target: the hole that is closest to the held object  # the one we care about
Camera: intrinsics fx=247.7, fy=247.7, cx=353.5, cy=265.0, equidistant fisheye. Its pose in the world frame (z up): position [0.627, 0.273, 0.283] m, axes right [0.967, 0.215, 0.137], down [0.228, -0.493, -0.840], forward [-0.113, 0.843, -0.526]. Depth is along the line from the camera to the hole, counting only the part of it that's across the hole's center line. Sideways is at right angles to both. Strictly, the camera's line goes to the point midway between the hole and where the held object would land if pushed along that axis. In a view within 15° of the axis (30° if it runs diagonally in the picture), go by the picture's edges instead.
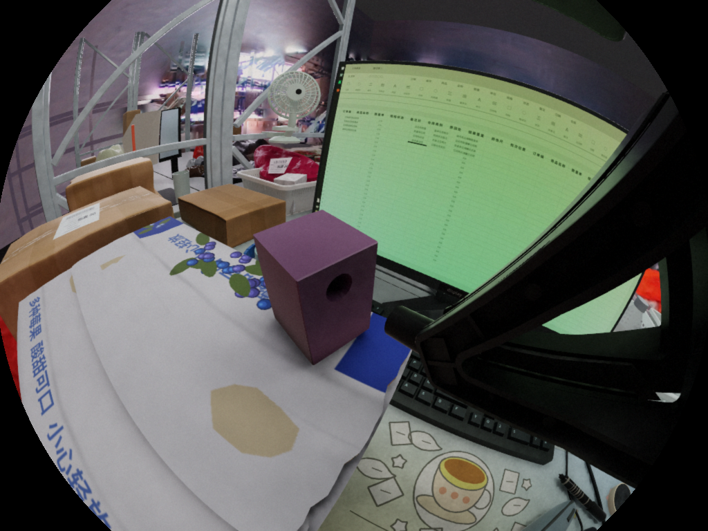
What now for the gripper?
Swing the held object's rear end 8 degrees toward the bottom of the picture and 9 degrees to the far side, pivoting on its leading end. Move the held object 3.0 mm toward the bottom of the picture and 3.0 mm to the far side. Then slide it straight in.

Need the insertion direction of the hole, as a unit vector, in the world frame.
[-0.81, 0.59, 0.00]

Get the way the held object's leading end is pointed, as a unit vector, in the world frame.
[-0.79, 0.58, -0.21]

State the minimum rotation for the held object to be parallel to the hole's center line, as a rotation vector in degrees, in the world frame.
[7, 10, 0]

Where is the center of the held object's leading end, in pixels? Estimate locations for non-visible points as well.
(395, 320)

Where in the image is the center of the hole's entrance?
(339, 287)

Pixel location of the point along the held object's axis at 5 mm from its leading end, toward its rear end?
(409, 328)

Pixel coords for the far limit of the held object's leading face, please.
(401, 325)

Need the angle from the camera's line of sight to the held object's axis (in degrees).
61

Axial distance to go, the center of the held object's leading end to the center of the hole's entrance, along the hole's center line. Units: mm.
23.6 mm

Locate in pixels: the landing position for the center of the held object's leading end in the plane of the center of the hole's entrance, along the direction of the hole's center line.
(341, 277)

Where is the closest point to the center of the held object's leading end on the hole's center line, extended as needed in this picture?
(391, 331)
